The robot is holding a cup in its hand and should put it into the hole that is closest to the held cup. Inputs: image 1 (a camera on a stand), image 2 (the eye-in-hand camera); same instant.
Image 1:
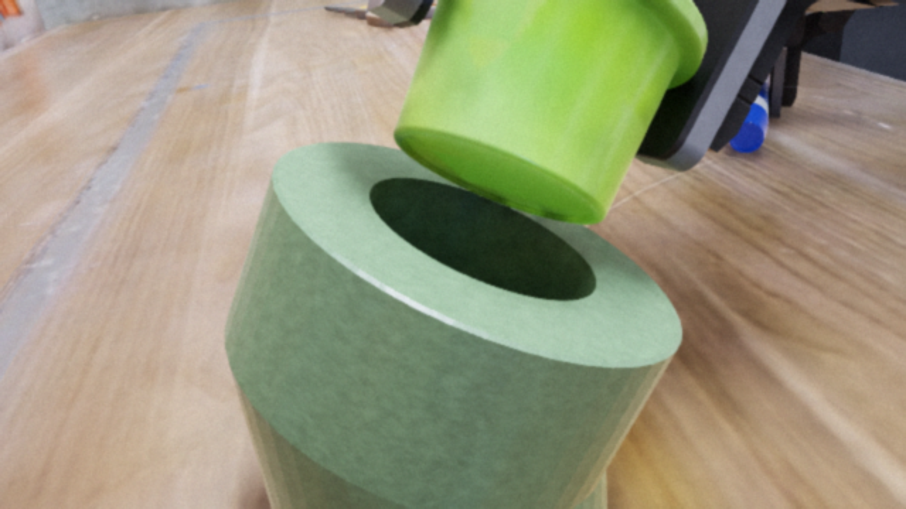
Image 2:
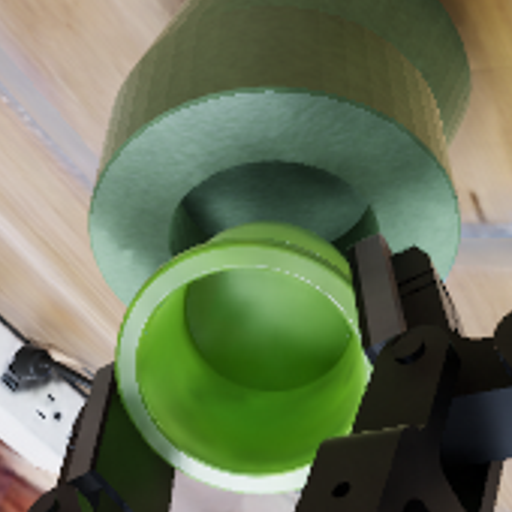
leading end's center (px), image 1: (496, 181)
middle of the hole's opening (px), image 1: (484, 233)
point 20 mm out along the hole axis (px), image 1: (526, 139)
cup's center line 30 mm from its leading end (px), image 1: (557, 31)
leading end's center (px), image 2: (269, 308)
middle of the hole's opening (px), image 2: (274, 244)
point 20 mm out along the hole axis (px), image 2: (273, 310)
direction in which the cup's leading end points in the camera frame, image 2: [0.13, -0.44, 0.89]
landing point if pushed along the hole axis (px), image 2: (270, 268)
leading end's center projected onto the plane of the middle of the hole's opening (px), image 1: (470, 241)

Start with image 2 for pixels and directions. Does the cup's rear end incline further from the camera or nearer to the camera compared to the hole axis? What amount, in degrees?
nearer, 26°

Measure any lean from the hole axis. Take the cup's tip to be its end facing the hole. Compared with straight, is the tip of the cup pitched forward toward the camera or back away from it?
The tip is pitched back away from the camera.

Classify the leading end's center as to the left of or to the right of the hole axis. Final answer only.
left

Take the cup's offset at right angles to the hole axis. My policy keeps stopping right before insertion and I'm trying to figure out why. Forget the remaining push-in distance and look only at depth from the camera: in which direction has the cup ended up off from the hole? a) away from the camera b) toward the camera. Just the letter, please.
a

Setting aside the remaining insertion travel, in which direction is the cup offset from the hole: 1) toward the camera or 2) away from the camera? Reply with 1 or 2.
2

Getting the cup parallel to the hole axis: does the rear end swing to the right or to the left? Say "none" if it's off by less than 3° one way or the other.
right

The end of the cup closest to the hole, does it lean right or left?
It leans right.

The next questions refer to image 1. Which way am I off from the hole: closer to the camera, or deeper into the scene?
Closer to the camera.

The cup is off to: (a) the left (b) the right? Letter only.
a
